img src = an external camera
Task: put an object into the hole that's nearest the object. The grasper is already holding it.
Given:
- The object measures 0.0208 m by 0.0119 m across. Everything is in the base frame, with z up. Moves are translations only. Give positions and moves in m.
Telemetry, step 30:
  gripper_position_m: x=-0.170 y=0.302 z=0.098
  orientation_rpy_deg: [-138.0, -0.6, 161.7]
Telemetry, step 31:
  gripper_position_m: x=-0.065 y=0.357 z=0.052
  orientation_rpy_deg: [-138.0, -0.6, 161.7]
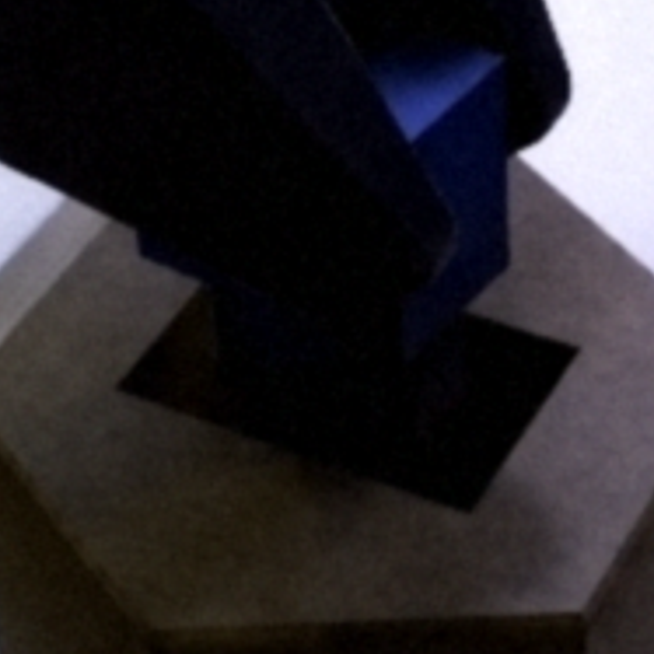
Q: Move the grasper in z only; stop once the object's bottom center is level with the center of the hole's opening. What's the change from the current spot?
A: x=0.000 y=0.000 z=-0.001
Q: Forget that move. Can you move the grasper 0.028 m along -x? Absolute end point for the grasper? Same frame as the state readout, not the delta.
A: x=-0.093 y=0.357 z=0.052
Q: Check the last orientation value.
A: [-138.0, -0.6, 161.7]
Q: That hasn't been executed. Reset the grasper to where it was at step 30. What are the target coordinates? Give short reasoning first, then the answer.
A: Now at x=-0.065 y=0.357 z=0.052
Move by x=-0.105 y=-0.055 z=0.046
x: -0.065 - 0.105 = -0.170
y: 0.357 - 0.055 = 0.302
z: 0.052 + 0.046 = 0.098
Answer: x=-0.170 y=0.302 z=0.098
